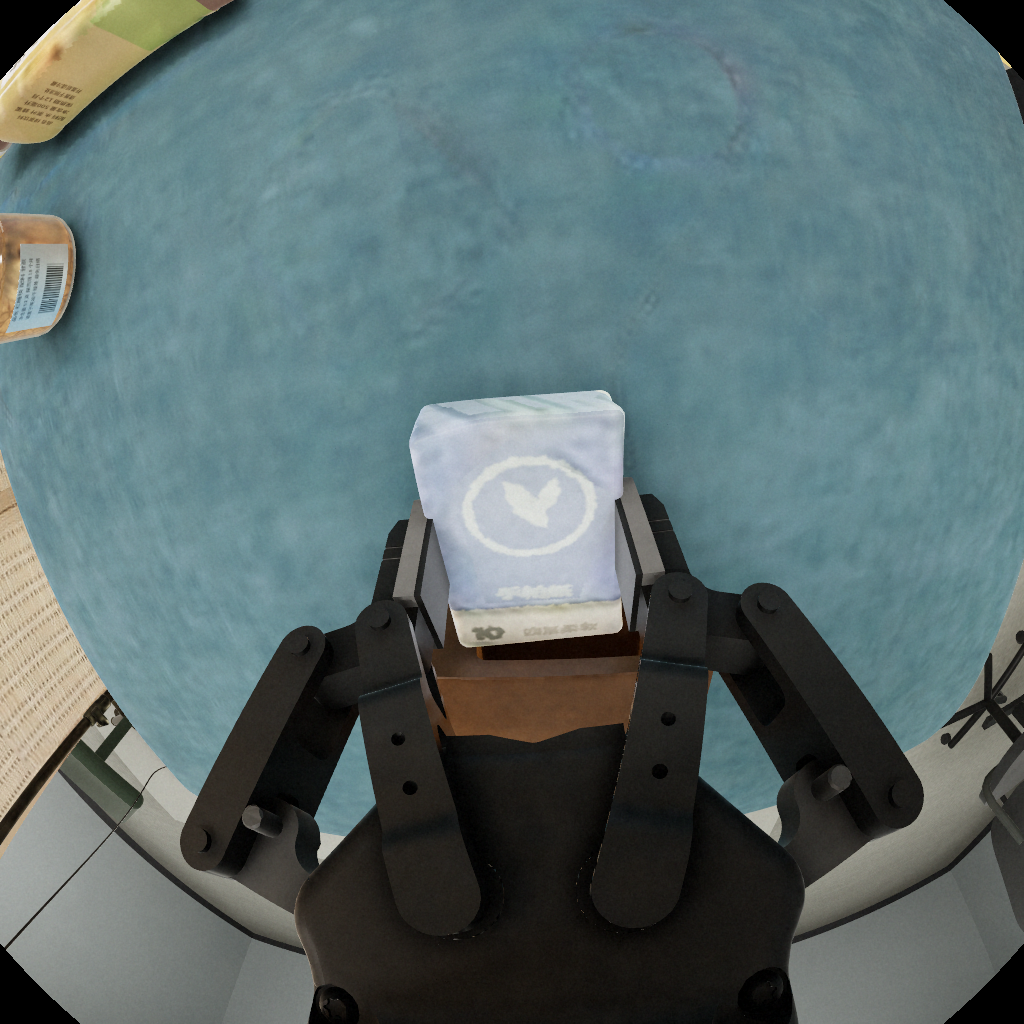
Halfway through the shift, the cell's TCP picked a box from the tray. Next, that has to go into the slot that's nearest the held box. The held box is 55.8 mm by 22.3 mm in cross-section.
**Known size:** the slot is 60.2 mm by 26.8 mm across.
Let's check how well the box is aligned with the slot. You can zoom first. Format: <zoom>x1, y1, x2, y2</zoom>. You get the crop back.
<zoom>310, 300, 690, 680</zoom>
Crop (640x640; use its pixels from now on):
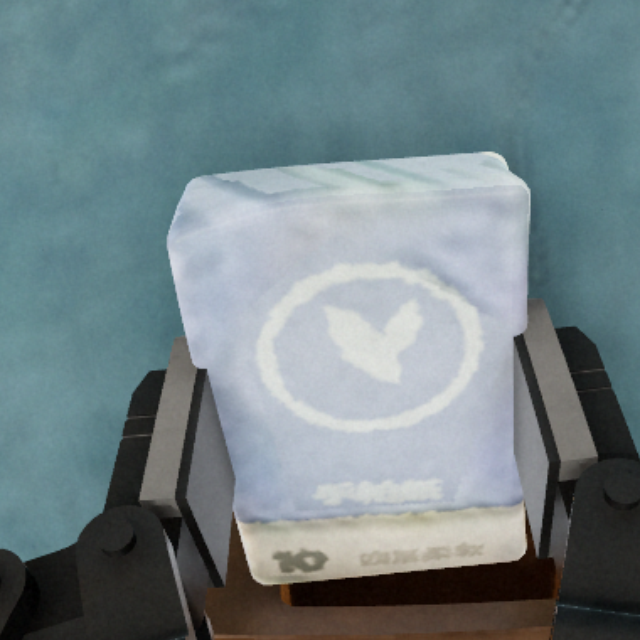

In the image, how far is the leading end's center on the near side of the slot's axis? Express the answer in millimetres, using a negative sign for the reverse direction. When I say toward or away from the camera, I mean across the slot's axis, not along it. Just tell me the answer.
-2.2

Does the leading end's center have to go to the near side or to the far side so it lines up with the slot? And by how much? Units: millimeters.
2.2 mm to the near side

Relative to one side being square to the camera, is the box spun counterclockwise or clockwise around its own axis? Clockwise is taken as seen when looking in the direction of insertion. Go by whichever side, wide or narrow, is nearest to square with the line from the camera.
Clockwise

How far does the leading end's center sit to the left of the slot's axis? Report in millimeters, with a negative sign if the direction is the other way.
8.0

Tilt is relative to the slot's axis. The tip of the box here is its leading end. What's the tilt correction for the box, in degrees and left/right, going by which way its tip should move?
3° left

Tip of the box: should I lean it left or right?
Left.

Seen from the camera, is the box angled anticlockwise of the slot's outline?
Yes

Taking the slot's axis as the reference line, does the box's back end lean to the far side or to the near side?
Near side
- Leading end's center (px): (384, 542)
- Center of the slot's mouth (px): (424, 562)
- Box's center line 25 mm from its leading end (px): (372, 444)
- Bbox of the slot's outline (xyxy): [280, 519, 578, 606]
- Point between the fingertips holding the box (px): (364, 375)
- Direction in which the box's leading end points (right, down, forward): [0.12, 0.85, 0.51]
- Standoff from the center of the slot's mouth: 3.9 mm
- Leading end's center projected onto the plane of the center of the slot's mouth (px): (384, 557)
